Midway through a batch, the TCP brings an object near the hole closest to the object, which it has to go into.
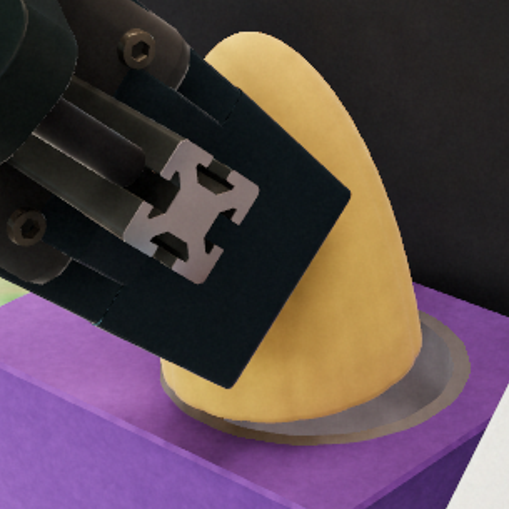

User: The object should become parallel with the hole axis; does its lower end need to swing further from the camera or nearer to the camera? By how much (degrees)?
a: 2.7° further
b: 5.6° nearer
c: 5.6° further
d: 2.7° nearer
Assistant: d

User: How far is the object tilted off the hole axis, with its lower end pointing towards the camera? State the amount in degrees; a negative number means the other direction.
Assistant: -2.7

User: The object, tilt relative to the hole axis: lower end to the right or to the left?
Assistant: right

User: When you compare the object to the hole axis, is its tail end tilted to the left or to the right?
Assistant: left

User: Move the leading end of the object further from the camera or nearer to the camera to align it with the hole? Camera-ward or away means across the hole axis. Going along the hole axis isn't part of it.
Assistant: further
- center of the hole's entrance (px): (314, 362)
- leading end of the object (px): (291, 352)
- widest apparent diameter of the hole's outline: 276 px
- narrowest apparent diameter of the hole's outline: 136 px
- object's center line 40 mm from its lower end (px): (251, 58)
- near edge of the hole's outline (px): (316, 435)
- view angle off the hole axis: 60.5°
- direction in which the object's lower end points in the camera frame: [0.12, 0.87, 0.49]
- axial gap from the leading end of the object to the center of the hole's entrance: 3.8 mm
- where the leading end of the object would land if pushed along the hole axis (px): (292, 378)
